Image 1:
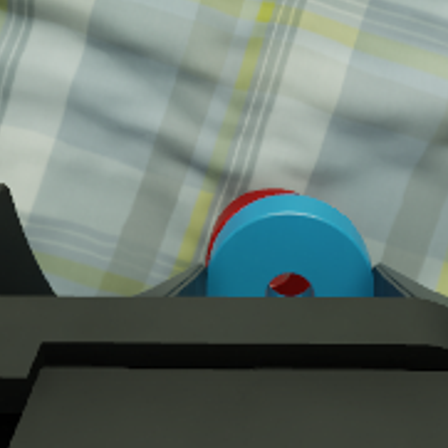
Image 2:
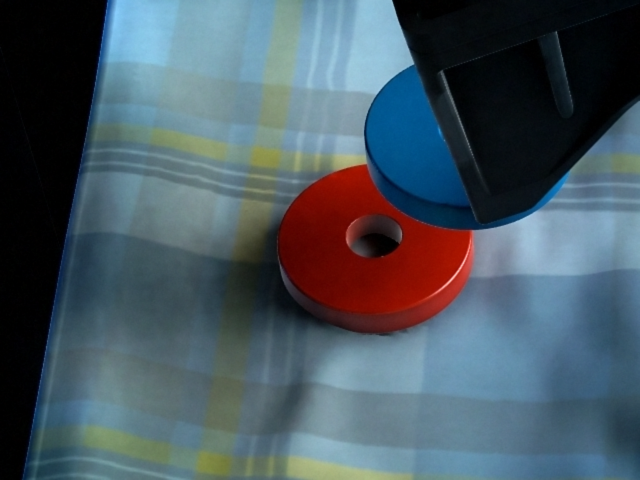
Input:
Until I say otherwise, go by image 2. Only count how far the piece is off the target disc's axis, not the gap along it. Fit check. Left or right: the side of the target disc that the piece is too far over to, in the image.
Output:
Right

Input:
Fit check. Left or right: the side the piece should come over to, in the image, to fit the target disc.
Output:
Left

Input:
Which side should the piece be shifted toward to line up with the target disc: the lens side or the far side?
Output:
the far side
